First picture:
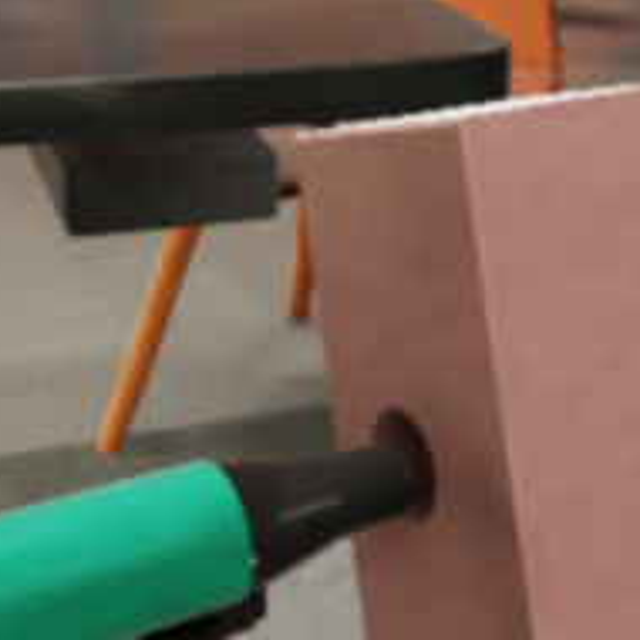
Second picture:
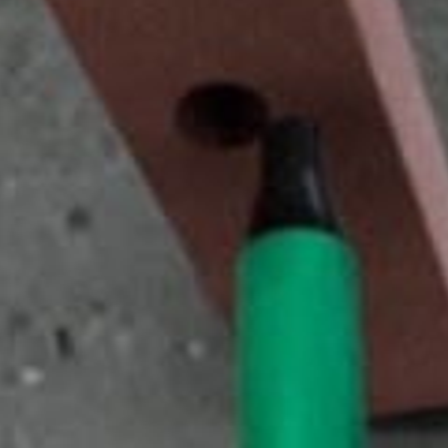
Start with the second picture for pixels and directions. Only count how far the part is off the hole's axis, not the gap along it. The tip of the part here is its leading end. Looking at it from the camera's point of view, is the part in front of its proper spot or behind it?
front
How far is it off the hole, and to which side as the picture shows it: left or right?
7.5 mm to the right
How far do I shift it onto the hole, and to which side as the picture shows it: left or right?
7.5 mm to the left
